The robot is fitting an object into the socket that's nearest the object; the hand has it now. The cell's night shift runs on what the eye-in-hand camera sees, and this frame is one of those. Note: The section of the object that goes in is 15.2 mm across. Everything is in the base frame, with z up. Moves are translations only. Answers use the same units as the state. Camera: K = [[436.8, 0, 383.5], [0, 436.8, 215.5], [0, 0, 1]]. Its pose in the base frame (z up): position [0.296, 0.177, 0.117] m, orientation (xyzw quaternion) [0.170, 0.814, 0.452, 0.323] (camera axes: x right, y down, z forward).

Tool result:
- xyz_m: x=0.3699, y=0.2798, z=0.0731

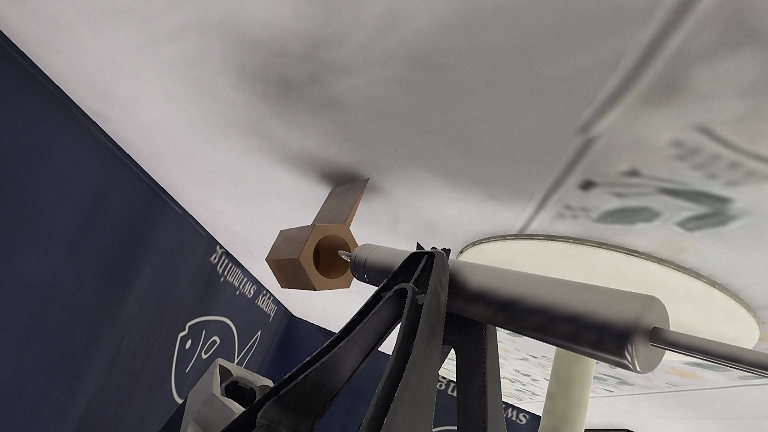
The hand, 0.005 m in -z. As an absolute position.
x=0.3699, y=0.2798, z=0.0681

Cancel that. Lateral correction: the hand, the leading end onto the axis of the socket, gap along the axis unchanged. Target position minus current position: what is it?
x=0.0000, y=-0.0002, z=-0.0004
